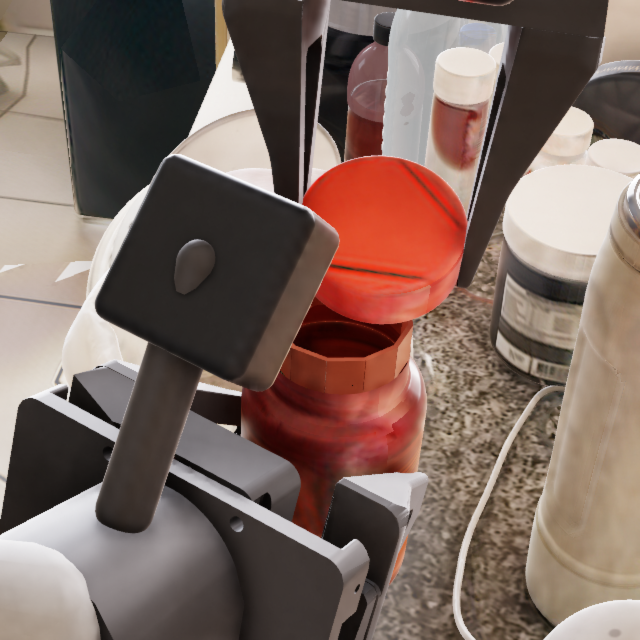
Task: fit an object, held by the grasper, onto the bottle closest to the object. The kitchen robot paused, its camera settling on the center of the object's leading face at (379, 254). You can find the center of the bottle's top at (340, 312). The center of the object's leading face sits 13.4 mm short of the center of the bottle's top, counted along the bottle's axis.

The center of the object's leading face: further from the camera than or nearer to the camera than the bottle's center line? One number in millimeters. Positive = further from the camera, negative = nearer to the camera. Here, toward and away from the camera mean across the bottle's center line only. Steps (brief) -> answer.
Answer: Leading end at (379, 254), bottle at (340, 312)
Gap along the axis ≈ 13.4 mm
Pushed straight on, it lands at (376, 291)
Its miss has a component of 23.7 px further from the camera
Scale that way ≈ 2.24 px/mm
Offset = 23.7 / 2.24 = 10.6 mm
=> +10.6

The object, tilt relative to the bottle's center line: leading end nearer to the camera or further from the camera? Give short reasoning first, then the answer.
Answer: If it were straight, the object would be seen about 52° from end-on
It's seen about 34° from end-on
Its back end leans 52 - 34 = 18° nearer to the camera, so its leading end points further from the camera
=> Further

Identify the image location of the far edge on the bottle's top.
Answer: (345, 267)

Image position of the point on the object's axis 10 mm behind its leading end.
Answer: (381, 234)

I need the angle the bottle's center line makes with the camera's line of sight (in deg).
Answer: 49

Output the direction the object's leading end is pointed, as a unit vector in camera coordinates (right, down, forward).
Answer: [-0.02, 0.52, 0.86]
